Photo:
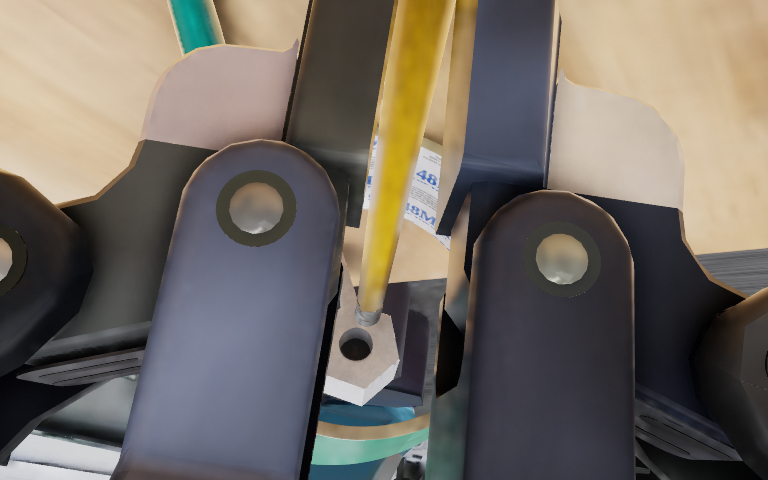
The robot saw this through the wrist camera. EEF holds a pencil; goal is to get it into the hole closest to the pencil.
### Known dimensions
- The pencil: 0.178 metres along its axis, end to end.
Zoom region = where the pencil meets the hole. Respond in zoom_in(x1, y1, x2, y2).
zoom_in(310, 250, 430, 370)
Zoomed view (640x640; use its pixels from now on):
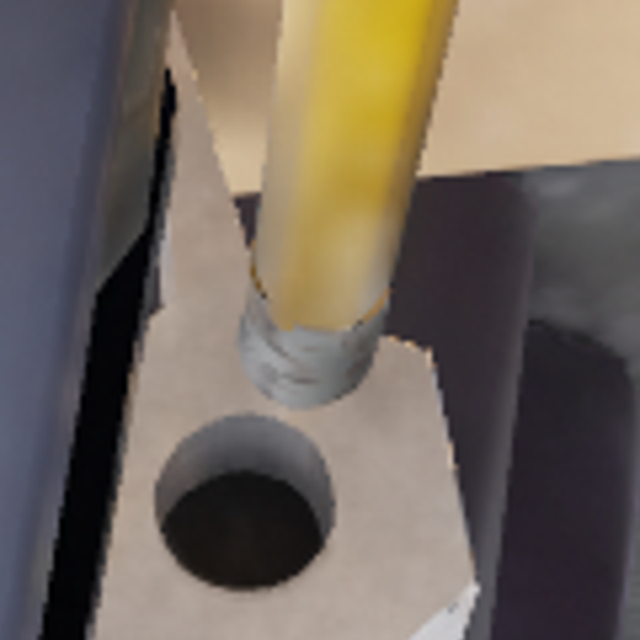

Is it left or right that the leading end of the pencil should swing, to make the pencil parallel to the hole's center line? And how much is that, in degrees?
right, 1 deg
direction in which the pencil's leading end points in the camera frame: [-0.07, 0.38, 0.92]

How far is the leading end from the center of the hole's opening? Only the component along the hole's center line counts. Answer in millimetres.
Can't tell exactly from nearly end-on: roughly 35 to 62 mm. A side view would help.
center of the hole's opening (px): (246, 502)

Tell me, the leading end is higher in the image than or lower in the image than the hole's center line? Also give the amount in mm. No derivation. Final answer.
lower, 2.1 mm
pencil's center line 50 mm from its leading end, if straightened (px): (346, 25)
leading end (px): (306, 342)

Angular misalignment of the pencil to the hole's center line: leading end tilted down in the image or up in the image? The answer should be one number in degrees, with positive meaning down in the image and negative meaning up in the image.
0
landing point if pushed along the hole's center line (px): (282, 534)
